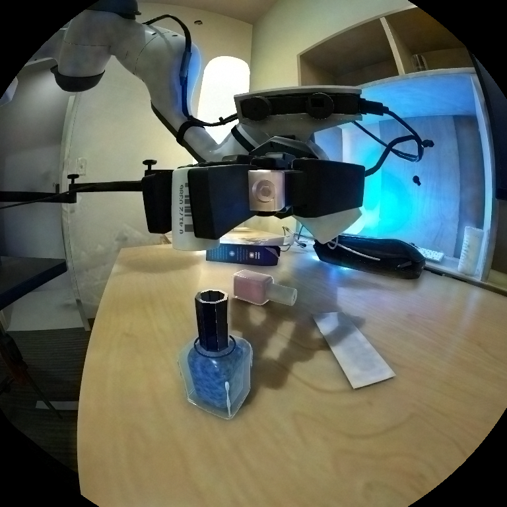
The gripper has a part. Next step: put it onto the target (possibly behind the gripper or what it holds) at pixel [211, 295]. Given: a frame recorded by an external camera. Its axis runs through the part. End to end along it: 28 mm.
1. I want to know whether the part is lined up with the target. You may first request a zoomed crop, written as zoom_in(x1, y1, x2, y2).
zoom_in(120, 210, 240, 330)
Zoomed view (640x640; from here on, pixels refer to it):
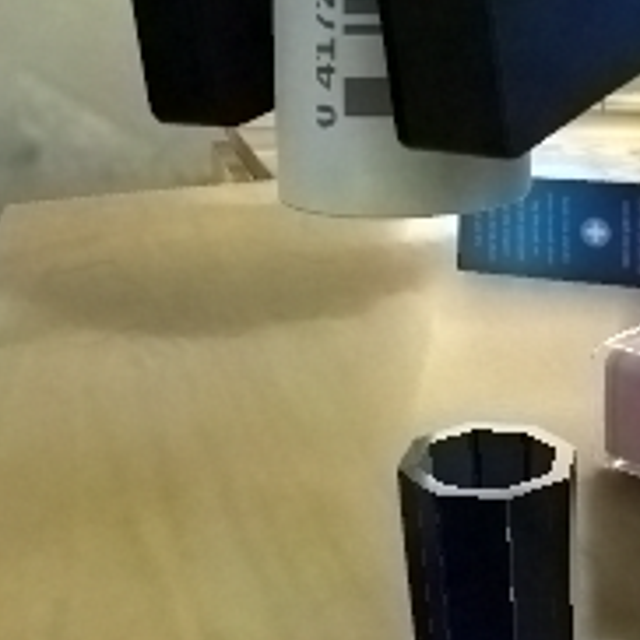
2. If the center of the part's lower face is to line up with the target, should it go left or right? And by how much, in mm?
Right, 5.2 mm
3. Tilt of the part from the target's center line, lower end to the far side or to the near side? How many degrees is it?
Far side, 1°
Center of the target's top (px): (487, 458)
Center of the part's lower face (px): (404, 191)
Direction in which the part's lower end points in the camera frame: [-0.03, 0.97, 0.24]
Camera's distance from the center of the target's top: 8.2 cm
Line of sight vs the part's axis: 78°
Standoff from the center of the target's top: 20.1 mm
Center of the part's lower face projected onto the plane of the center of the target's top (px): (418, 455)
